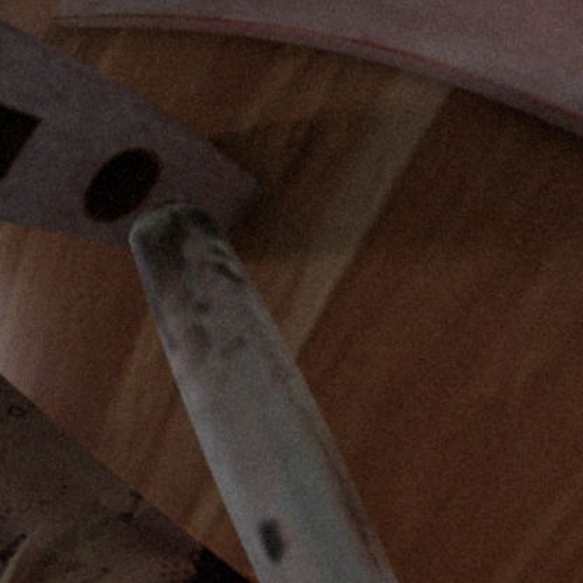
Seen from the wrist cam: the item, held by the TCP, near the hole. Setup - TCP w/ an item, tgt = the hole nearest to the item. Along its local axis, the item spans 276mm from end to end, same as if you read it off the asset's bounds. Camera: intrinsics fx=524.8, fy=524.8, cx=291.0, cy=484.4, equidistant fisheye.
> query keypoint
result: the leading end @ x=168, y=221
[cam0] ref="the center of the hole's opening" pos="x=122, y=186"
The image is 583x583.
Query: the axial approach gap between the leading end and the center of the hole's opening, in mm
30 mm

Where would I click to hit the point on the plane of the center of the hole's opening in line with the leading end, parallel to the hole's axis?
x=113, y=167

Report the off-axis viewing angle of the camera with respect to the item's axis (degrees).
50°

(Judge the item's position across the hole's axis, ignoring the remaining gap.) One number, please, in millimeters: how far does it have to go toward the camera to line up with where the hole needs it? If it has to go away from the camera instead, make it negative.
-10 mm

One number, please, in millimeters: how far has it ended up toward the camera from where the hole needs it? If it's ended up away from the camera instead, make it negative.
+10 mm

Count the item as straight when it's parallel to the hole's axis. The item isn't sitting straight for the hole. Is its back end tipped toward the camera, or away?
Toward

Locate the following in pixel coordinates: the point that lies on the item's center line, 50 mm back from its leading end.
x=235, y=372

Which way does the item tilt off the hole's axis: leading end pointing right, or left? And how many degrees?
right, 15°

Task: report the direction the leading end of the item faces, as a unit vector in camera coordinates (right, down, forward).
[-0.41, -0.90, 0.14]
